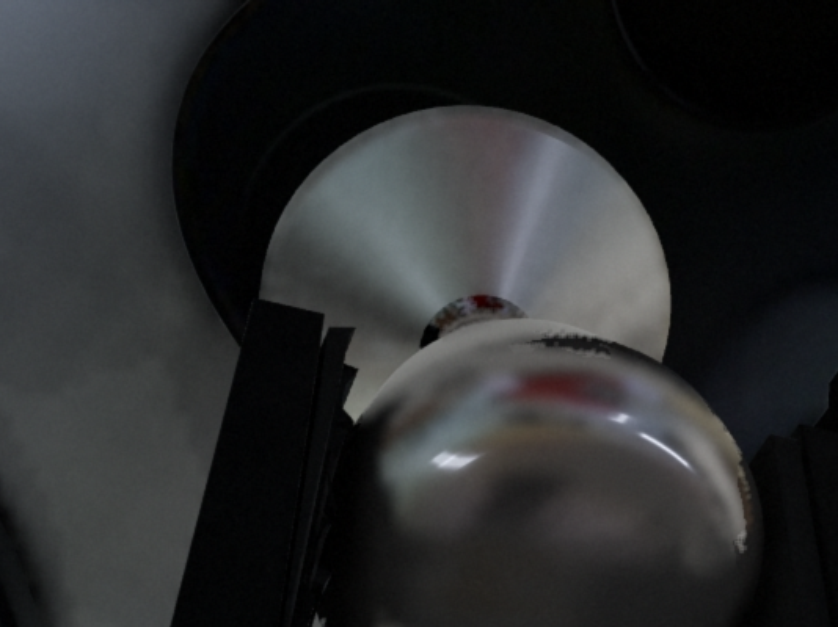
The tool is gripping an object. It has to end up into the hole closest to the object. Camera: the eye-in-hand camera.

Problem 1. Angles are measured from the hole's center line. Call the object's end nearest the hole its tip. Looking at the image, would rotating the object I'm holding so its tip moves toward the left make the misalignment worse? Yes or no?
No

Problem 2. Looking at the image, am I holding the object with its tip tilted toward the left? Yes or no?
No

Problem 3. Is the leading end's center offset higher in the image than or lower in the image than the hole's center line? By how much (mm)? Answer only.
higher, 9 mm

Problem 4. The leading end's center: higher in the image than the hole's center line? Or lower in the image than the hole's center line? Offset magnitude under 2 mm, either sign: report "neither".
higher

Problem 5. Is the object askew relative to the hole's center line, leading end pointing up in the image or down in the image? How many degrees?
up, 3.9°
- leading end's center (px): (466, 308)
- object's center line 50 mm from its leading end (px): (509, 450)
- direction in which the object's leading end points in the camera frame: [-0.18, -0.41, 0.89]
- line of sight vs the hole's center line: 12.9°
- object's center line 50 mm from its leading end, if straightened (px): (521, 421)
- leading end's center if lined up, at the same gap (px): (448, 369)
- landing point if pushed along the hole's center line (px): (418, 210)
